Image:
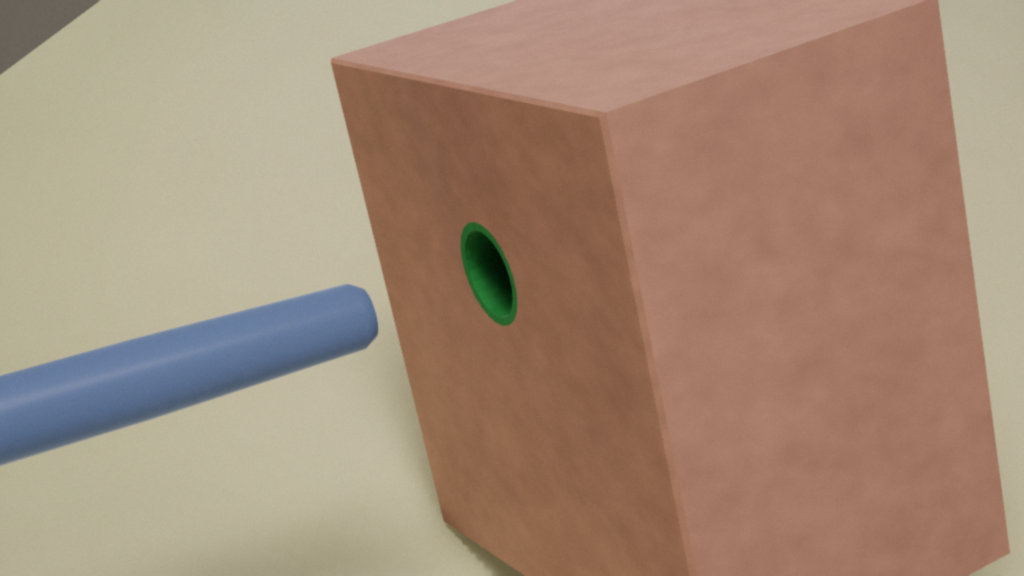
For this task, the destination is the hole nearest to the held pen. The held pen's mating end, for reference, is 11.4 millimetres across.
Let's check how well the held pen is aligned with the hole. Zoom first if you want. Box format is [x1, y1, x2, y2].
[40, 56, 560, 576]
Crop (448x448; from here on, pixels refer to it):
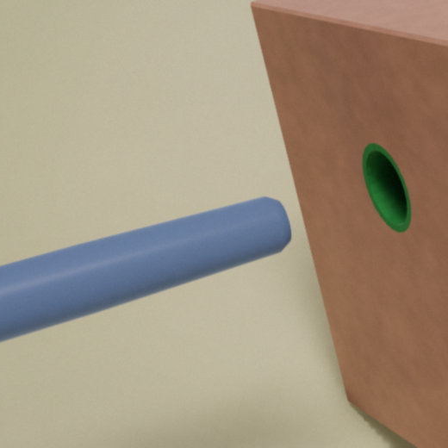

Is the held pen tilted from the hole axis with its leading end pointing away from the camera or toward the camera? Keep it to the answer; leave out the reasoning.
toward

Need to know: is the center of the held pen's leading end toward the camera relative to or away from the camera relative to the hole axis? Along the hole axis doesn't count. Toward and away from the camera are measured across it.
away

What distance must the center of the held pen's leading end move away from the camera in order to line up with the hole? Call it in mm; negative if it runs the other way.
-10

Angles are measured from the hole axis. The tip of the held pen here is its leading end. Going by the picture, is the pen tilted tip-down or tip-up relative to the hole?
tip-down

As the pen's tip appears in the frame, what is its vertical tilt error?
Tip tilted down

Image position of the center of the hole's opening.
(386, 188)

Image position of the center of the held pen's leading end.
(282, 221)

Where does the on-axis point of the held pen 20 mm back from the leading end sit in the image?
(171, 254)

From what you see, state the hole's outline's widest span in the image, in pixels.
79

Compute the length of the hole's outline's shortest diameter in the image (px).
32

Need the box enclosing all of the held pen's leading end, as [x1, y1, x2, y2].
[272, 194, 293, 247]

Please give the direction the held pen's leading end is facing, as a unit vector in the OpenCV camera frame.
[0.89, -0.27, 0.36]

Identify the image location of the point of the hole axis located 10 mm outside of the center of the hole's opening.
(334, 207)

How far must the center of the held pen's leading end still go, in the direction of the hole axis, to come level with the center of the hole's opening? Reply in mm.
16 mm

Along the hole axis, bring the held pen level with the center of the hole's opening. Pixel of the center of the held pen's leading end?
(363, 190)

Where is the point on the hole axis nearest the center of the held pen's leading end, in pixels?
(303, 219)

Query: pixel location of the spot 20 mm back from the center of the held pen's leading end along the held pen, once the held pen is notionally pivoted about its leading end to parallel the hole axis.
(175, 262)
